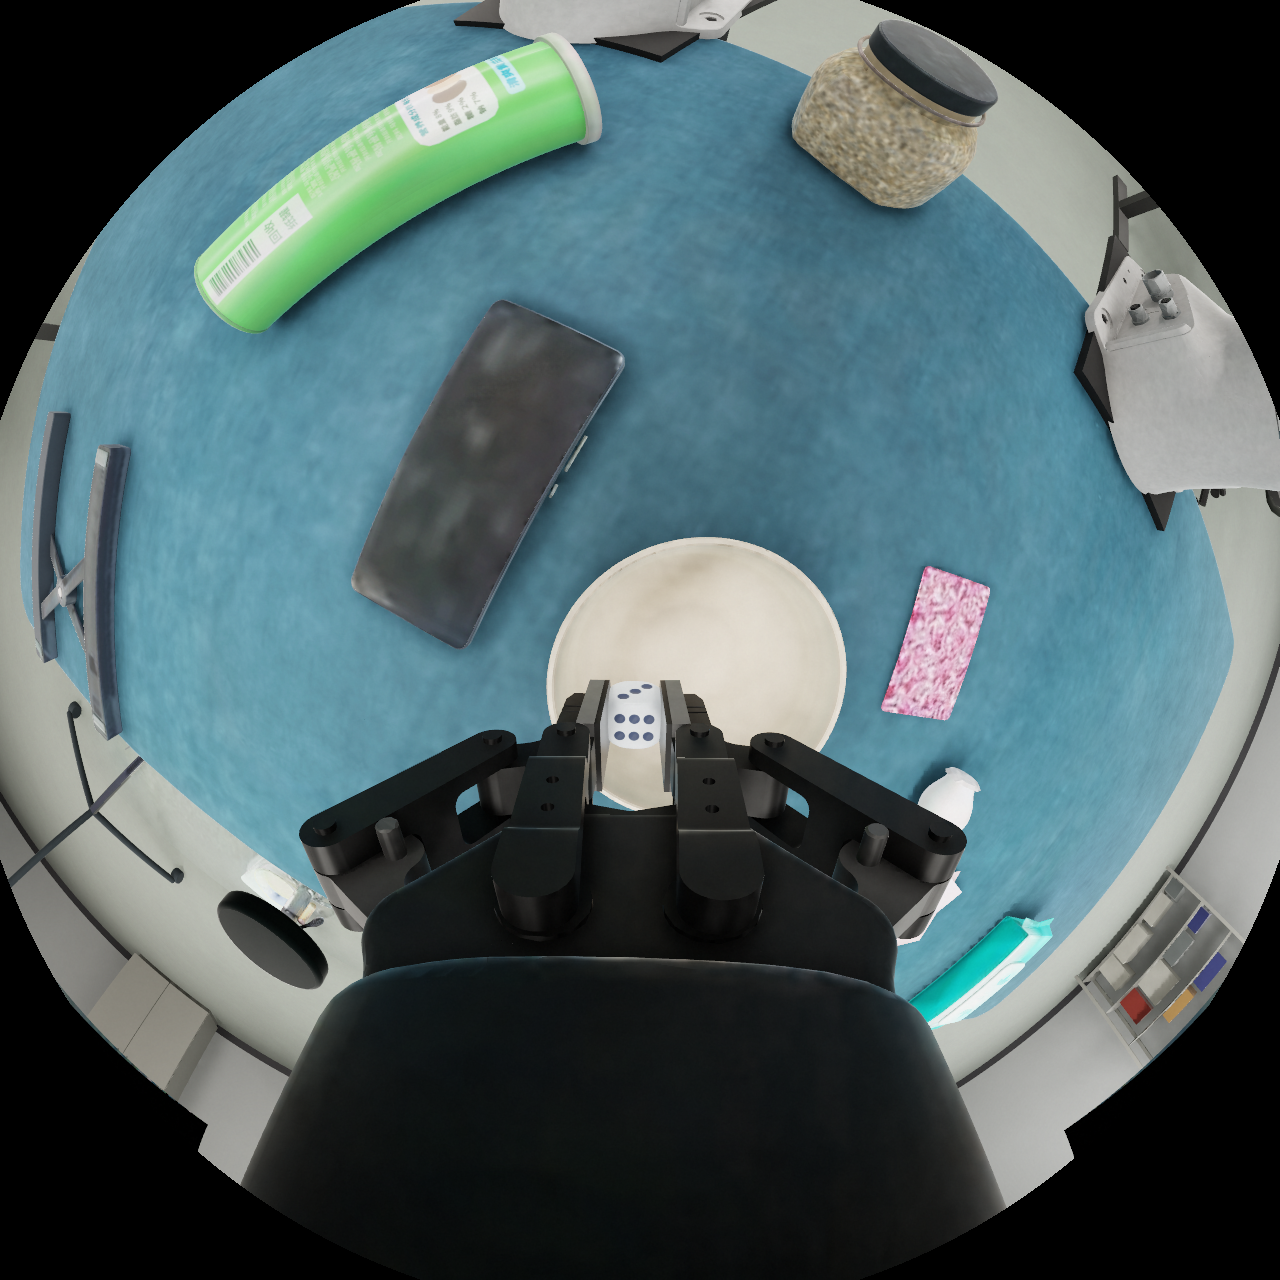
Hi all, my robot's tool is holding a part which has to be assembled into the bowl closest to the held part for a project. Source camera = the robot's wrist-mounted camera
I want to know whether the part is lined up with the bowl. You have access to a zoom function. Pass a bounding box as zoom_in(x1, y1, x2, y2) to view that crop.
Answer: zoom_in(270, 280, 1060, 1070)
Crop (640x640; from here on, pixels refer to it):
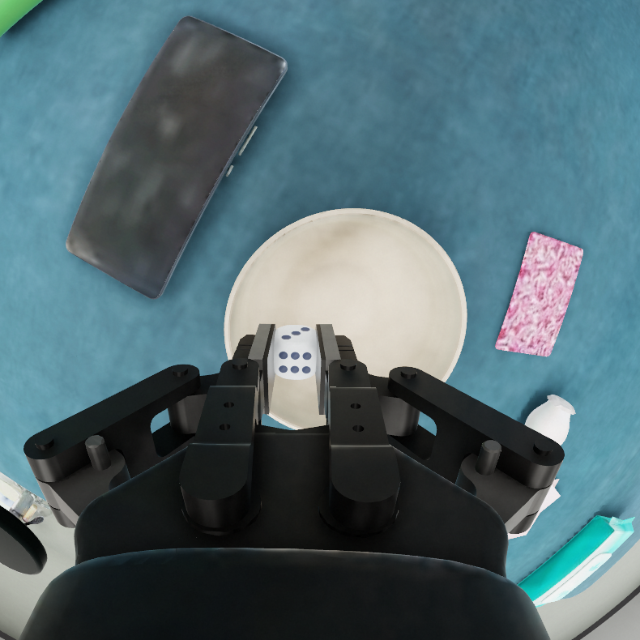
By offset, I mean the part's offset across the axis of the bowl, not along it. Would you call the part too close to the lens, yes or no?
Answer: Yes
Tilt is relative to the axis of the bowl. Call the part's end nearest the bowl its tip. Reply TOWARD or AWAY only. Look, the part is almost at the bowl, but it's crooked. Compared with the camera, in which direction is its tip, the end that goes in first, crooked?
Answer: TOWARD
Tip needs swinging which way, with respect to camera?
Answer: Away from the camera.
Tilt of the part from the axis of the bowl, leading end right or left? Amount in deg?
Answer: Right, 2°
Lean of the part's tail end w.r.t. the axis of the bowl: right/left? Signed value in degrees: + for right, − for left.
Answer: -2
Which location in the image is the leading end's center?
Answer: (295, 341)
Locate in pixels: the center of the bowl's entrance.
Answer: (351, 337)
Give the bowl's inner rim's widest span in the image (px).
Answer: 236 px
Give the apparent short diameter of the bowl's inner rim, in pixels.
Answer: 215 px
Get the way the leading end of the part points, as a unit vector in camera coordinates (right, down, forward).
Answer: [-0.02, -0.36, 0.93]
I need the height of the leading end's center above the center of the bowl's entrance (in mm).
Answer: 4.0 mm
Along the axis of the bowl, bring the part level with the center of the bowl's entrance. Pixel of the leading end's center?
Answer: (295, 337)
